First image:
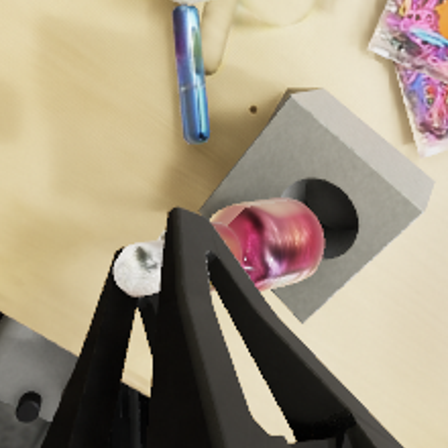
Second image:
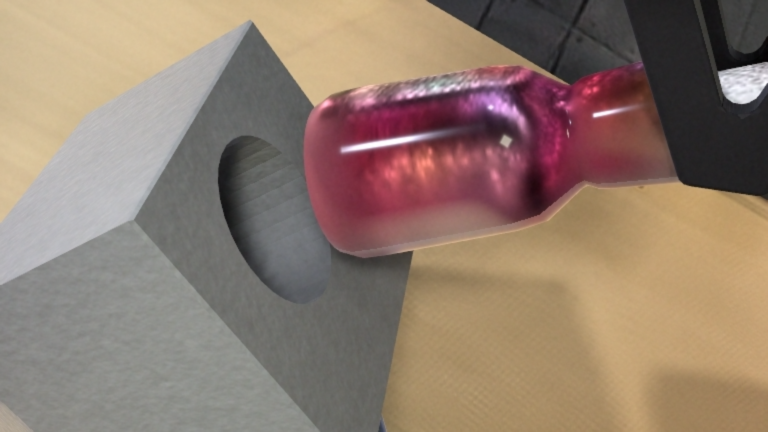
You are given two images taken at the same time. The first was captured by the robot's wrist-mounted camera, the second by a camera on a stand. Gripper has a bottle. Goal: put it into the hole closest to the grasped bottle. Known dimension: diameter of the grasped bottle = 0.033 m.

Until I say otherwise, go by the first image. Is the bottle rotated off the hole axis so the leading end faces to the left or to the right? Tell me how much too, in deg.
right, 9 degrees
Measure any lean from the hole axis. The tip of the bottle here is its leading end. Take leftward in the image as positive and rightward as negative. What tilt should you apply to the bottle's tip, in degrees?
9°
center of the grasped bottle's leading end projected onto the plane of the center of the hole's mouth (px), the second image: (294, 197)
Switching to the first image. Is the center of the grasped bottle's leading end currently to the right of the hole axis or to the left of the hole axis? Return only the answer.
left
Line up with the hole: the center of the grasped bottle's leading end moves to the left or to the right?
right
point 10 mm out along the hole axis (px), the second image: (319, 199)
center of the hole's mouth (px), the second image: (278, 218)
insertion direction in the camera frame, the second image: [-0.83, 0.37, 0.41]
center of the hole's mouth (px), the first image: (316, 218)
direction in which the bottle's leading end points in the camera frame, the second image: [-0.93, 0.15, 0.34]
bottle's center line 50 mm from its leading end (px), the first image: (218, 252)
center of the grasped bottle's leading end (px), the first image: (291, 237)
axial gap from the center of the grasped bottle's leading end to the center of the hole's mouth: 9.9 mm
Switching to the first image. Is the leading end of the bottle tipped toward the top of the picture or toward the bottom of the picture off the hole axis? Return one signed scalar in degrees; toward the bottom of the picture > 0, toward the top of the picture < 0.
11
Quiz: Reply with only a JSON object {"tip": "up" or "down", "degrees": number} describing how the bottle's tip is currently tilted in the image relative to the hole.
{"tip": "down", "degrees": 11}
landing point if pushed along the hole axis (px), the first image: (299, 230)
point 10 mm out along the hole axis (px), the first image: (308, 225)
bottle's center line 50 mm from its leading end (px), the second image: (585, 134)
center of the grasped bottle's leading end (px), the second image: (334, 178)
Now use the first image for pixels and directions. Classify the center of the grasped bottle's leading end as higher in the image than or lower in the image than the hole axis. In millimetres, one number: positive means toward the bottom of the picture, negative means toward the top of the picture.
6.6
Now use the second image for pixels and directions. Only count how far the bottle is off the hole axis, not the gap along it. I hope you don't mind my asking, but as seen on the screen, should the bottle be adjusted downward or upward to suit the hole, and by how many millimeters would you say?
Downward, 2.5 mm
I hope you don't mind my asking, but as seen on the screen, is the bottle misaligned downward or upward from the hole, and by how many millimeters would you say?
Upward, 2.5 mm
